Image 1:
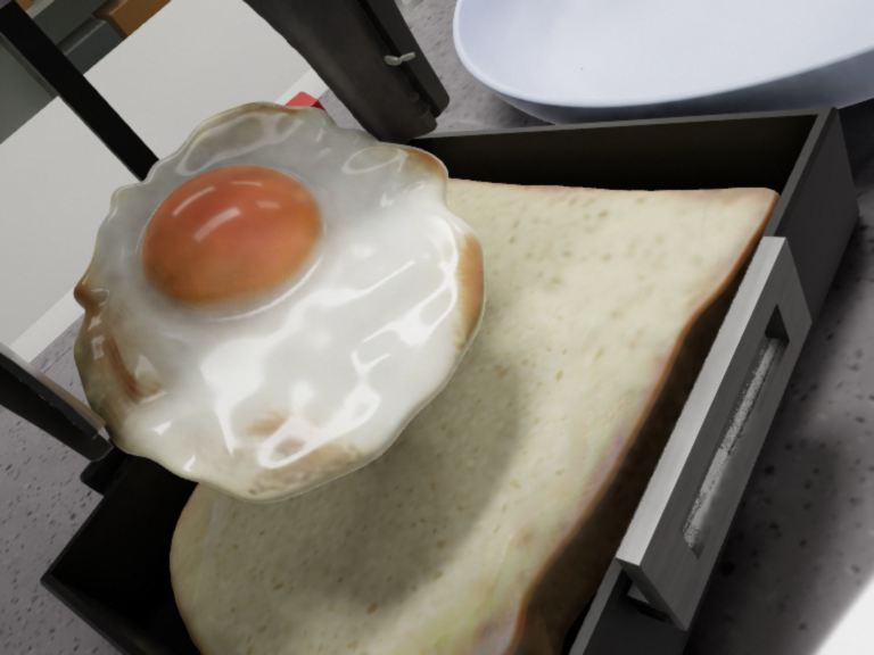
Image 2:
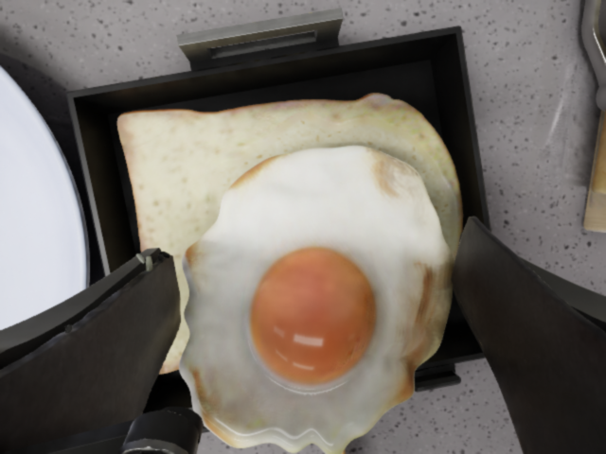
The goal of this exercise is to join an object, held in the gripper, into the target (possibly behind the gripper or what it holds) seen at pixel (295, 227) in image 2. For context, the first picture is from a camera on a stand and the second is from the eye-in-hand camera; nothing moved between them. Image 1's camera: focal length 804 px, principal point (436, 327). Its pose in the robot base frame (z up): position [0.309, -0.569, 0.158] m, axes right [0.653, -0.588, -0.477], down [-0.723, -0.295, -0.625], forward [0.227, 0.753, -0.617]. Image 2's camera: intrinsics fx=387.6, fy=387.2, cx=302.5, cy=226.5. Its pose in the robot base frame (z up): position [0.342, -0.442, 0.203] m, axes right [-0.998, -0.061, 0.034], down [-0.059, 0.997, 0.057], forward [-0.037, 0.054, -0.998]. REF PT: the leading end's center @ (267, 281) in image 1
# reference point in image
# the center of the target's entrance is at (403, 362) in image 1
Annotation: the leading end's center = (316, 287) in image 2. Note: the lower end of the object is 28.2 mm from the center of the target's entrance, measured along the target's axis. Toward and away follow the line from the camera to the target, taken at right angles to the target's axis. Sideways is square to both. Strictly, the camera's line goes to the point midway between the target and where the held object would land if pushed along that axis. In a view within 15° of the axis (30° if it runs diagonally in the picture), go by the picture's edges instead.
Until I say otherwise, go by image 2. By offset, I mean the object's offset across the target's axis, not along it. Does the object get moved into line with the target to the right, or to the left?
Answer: left

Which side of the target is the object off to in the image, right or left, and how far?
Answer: Right, 6.4 mm

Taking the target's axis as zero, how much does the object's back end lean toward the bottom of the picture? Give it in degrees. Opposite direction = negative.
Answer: -18.3

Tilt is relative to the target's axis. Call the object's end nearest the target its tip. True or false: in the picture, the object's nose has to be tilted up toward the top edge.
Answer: True
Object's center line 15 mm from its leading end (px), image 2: (312, 281)

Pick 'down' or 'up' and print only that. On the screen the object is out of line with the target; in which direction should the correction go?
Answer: up

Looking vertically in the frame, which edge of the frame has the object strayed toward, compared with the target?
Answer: The bottom edge
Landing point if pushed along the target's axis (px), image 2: (311, 272)
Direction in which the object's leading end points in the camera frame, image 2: [0.11, 0.26, 0.96]

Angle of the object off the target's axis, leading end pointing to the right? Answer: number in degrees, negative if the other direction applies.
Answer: 7.9

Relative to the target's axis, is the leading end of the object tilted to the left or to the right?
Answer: Right
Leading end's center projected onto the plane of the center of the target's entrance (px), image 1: (340, 360)
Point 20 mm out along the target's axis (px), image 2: (296, 231)
